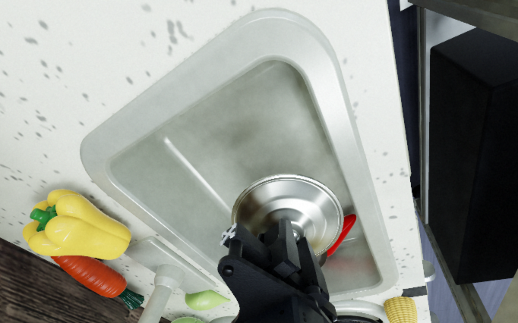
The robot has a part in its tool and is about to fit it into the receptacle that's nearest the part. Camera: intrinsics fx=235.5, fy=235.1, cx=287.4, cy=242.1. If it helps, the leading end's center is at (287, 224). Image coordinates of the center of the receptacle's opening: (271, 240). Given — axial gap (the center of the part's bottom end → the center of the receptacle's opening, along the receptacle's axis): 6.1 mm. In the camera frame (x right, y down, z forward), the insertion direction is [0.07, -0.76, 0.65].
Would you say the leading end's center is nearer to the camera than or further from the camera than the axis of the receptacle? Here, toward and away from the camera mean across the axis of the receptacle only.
nearer
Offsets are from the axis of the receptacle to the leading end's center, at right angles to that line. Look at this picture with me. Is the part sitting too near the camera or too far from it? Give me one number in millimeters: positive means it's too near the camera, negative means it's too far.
+30 mm
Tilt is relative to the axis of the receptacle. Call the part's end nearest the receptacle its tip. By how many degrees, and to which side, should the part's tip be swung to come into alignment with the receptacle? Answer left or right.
3 degrees, right
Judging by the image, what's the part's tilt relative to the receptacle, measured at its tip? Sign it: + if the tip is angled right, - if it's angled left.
-3°
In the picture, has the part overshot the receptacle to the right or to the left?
It has overshot to the right.
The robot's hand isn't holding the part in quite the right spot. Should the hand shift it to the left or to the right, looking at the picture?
It should shift it to the left.
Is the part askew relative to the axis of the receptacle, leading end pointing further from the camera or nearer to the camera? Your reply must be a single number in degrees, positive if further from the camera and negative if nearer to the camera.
+7
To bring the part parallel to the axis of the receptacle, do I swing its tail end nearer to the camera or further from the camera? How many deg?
7° further
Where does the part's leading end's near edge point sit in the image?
(294, 173)
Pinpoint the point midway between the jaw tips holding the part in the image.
(284, 237)
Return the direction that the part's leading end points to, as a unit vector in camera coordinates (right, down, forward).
[0.00, -0.68, 0.73]
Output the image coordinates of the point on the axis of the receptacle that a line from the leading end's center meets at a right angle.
(270, 246)
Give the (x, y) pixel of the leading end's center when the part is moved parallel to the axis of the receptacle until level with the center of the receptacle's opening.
(287, 219)
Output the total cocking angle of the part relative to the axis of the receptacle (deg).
8
